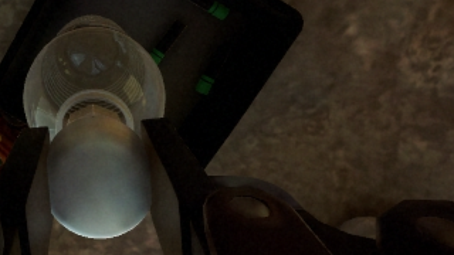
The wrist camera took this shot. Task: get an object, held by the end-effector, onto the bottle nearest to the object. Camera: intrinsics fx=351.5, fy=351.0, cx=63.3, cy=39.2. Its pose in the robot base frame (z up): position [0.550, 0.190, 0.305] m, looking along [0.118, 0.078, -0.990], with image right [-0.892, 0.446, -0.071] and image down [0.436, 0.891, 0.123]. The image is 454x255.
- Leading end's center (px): [96, 166]
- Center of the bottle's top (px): [94, 144]
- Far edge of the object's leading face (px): [98, 215]
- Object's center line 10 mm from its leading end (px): [98, 186]
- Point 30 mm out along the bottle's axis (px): [96, 198]
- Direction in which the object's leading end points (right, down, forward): [0.05, -0.11, 0.99]
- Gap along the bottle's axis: 20.5 mm
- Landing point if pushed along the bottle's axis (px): [95, 135]
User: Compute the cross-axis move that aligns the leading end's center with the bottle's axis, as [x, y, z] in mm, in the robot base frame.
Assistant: [1.5, 2.6, 0.0]
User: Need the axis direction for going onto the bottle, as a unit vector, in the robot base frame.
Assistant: [0.00, 0.00, -1.00]
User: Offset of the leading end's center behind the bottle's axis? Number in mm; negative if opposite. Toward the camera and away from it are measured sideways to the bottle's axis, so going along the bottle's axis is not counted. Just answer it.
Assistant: -3.0
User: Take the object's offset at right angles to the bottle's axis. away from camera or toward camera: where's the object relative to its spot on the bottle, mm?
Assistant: toward camera, 3.0 mm
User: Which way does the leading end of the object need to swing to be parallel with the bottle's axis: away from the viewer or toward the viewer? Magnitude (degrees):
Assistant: 1° toward
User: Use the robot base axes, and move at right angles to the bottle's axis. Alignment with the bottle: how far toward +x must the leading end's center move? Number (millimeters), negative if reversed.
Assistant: 1.5
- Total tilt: 1°
